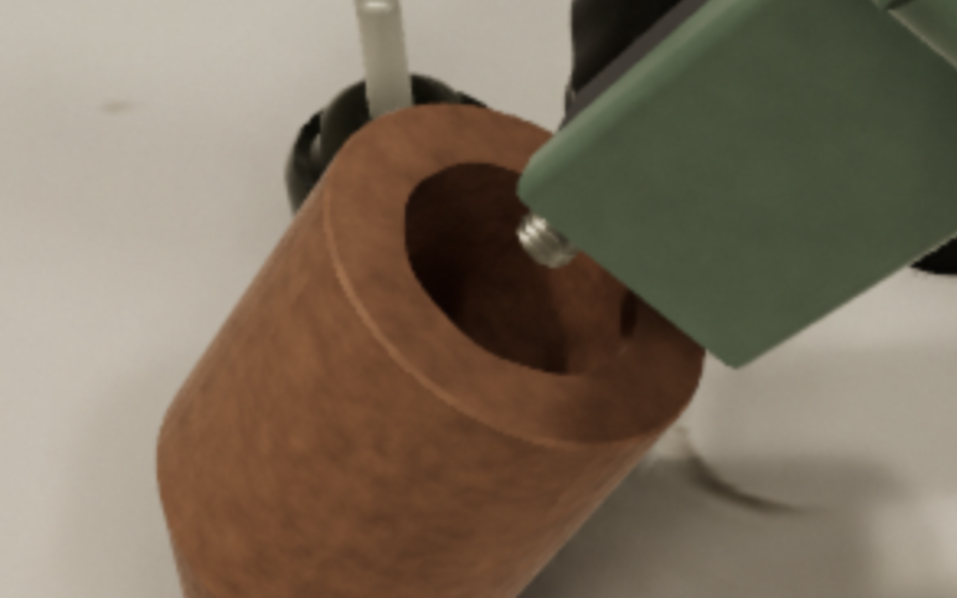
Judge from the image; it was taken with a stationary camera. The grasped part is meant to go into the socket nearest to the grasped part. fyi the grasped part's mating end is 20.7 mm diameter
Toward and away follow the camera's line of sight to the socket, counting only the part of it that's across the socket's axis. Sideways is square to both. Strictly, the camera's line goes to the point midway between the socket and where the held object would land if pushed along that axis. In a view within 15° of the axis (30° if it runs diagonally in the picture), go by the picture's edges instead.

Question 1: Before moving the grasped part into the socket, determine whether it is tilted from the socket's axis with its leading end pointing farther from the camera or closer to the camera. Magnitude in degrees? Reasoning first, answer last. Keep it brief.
If it were straight, the grasped part would be seen about 50° from end-on
It's seen about 46° from end-on
Its back end leans 50 - 46 = 4° closer to the camera, so its leading end points farther from the camera
=> Farther, 4°
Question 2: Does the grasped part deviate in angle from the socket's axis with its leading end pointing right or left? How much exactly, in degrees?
Left, 7°
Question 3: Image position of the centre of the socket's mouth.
[521, 265]
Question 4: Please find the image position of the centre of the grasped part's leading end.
[545, 239]
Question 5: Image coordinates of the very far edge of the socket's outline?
[572, 200]
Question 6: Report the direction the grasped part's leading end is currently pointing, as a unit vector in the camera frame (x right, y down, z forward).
[-0.46, 0.51, 0.73]
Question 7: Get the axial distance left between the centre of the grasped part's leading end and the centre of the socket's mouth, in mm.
4.1 mm
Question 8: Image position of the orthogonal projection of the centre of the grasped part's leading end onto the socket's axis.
[542, 238]
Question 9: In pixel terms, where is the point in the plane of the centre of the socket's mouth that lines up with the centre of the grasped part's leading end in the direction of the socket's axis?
[524, 267]
